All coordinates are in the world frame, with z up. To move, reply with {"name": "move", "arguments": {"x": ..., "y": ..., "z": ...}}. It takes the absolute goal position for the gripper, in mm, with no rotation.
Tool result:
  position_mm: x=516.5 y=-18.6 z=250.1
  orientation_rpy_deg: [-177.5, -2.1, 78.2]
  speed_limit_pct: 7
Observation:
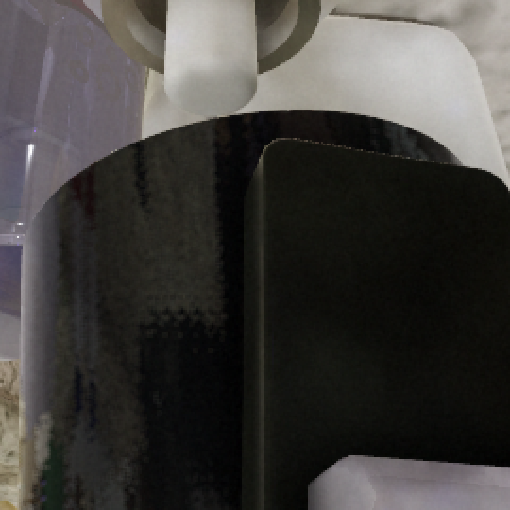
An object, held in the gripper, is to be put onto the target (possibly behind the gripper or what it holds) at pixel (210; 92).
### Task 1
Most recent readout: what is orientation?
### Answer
[-177.5, -2.1, 78.2]
